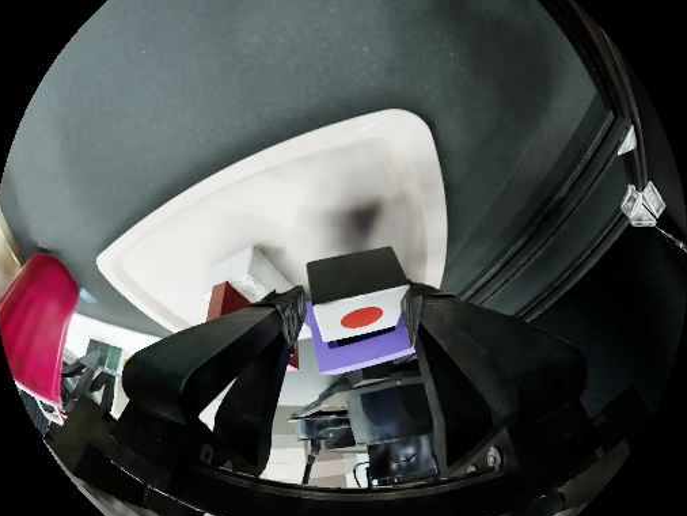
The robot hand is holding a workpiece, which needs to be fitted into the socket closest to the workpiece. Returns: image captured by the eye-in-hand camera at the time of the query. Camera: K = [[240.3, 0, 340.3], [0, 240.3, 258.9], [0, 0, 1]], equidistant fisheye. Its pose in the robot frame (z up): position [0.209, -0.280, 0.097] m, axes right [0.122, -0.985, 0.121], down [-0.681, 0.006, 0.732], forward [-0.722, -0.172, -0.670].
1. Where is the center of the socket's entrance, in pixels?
[357, 322]

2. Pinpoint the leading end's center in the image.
[356, 317]

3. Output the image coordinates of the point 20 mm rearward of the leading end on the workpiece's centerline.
[355, 296]

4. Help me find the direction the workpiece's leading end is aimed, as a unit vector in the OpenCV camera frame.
[0.07, 0.65, 0.76]

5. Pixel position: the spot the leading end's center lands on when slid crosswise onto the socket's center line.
[352, 317]

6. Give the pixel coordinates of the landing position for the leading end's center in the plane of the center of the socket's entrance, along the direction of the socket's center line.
[360, 322]

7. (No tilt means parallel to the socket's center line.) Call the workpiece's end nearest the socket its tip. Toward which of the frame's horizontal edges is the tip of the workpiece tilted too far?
Toward the bottom edge

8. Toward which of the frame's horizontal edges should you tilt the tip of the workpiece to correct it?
Toward the top edge

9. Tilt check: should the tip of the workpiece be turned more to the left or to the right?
right

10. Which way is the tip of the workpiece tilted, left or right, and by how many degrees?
Left, 11 degrees

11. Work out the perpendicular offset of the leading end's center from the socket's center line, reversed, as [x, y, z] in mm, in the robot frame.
[-0.7, 1.7, -0.4]

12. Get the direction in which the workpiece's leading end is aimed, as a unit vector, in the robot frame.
[-0.98, -0.20, -0.02]

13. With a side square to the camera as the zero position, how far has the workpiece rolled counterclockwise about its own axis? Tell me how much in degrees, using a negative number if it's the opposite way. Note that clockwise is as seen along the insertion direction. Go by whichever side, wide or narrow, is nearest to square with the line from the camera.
12

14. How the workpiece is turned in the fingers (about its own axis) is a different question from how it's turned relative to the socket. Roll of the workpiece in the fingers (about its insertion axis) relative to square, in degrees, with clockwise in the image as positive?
-13°

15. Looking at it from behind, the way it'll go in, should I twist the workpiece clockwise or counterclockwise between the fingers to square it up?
clockwise

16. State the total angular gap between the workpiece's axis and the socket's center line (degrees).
17
